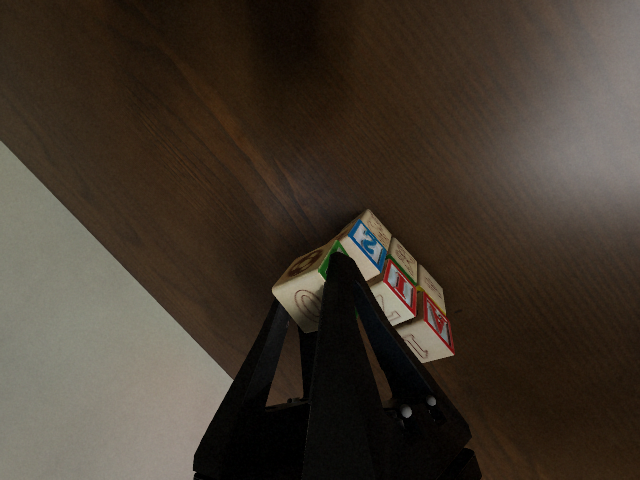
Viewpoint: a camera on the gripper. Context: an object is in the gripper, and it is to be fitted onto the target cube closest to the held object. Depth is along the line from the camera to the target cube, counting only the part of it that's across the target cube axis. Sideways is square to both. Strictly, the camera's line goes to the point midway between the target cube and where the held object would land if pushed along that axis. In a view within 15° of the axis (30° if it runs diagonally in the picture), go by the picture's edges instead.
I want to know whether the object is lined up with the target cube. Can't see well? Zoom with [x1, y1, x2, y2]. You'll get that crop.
[270, 190, 420, 340]
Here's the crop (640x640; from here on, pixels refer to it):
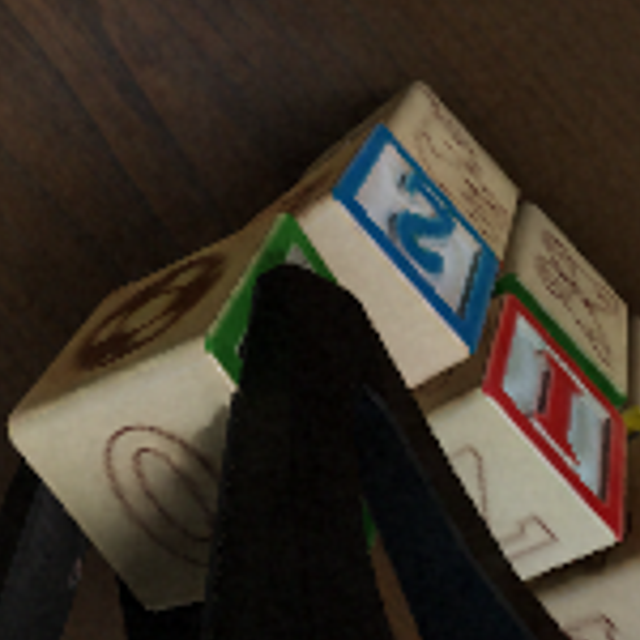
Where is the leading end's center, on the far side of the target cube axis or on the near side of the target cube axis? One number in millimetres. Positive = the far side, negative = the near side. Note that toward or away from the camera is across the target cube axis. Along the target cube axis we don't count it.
-0.1
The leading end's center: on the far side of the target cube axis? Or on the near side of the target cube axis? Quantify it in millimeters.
Near side, 0.1 mm
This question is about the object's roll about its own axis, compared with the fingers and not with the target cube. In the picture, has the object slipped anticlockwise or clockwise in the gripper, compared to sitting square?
clockwise
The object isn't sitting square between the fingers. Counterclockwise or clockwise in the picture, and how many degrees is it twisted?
Clockwise, 2°
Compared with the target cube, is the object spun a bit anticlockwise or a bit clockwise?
clockwise
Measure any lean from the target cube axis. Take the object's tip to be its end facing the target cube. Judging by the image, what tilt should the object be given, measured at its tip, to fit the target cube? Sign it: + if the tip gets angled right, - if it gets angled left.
3°
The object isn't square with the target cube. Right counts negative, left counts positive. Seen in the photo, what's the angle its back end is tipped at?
-3°
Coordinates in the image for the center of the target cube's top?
[323, 328]
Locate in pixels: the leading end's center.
[257, 339]
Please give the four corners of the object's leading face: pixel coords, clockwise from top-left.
[111, 290], [288, 204], [414, 392], [232, 453]
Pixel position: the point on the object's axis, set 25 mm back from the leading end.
[191, 466]
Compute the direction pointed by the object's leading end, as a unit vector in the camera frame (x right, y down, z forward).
[0.34, -0.45, 0.83]
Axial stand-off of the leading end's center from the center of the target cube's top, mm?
10.3 mm
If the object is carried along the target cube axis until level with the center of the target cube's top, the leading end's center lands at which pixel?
[281, 302]
